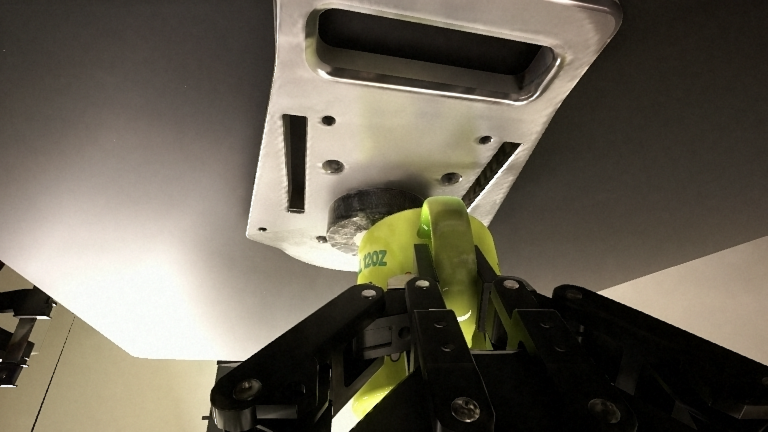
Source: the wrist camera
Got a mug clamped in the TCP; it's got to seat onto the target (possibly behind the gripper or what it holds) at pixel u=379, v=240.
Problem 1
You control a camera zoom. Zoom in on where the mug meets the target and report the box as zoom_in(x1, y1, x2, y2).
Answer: zoom_in(260, 70, 590, 400)
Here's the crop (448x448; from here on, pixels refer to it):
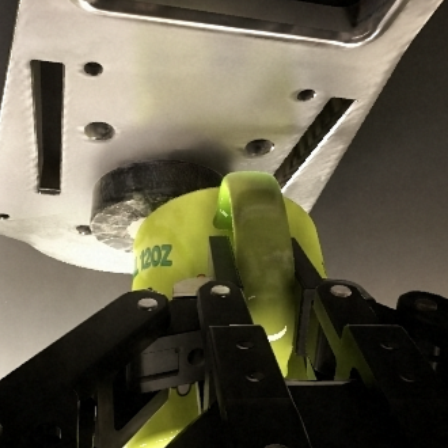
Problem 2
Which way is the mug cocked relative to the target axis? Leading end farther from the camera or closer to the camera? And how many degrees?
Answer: farther, 14.4 degrees
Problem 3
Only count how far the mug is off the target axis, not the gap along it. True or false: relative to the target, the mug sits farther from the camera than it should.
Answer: False
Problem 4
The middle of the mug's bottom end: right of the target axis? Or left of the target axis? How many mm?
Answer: right, 29.5 mm
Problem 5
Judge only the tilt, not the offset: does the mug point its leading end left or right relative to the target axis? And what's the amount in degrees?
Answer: 0.0 degrees
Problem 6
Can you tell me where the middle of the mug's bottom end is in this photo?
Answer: (224, 247)
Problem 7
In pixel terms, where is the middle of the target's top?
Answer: (162, 232)
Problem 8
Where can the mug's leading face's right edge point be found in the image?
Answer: (315, 243)
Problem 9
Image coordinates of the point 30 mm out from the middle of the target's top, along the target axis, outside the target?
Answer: (163, 290)
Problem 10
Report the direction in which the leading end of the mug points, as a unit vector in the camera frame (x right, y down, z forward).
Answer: [0.00, -0.74, 0.67]
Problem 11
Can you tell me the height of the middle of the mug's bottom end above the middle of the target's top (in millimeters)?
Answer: 11.3 mm
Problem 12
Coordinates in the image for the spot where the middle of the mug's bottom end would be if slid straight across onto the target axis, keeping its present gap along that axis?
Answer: (163, 253)
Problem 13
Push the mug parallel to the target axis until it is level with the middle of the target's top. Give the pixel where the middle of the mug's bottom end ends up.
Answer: (222, 225)
